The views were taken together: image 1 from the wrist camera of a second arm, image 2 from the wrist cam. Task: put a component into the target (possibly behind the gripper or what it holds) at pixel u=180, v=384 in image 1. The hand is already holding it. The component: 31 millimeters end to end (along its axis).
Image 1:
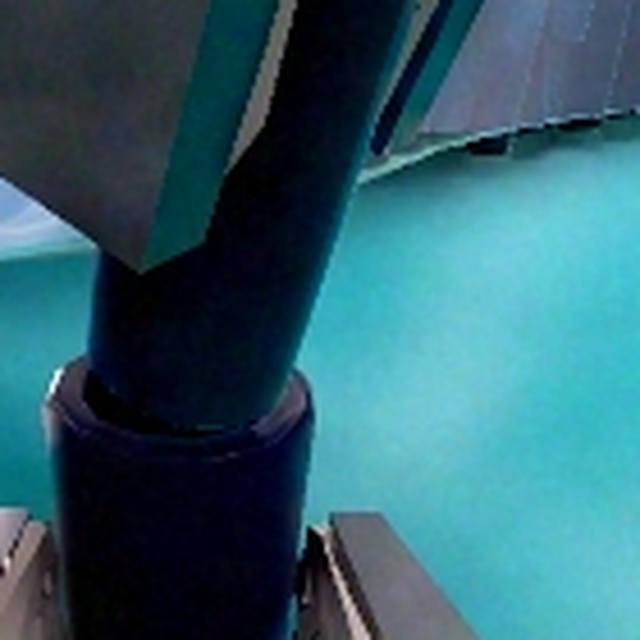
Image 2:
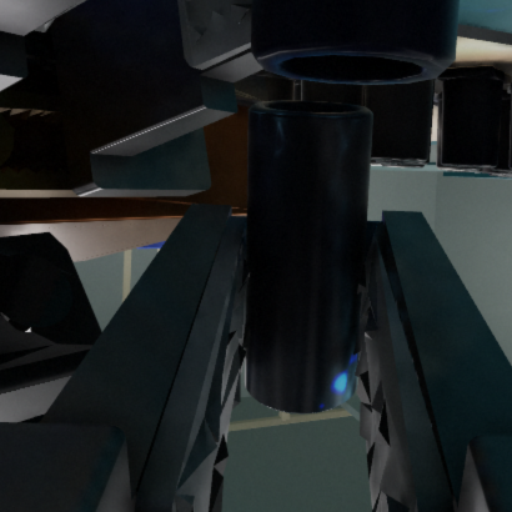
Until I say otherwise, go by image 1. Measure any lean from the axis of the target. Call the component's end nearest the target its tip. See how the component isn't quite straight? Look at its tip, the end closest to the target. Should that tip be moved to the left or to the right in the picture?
Right
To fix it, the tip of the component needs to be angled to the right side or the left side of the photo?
It needs to be angled to the right side.
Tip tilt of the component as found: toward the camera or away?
As found, the tip is tilted 7° away from the camera.
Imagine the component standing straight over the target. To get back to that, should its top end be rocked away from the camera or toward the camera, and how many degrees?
Away from the camera, 7 degrees.
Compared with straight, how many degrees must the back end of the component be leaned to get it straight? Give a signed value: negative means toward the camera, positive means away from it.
+7°
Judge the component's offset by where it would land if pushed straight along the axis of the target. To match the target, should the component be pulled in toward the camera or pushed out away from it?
Pushed out
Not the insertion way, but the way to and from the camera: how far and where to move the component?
4.8 mm farther from the camera
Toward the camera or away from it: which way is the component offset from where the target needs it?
Toward
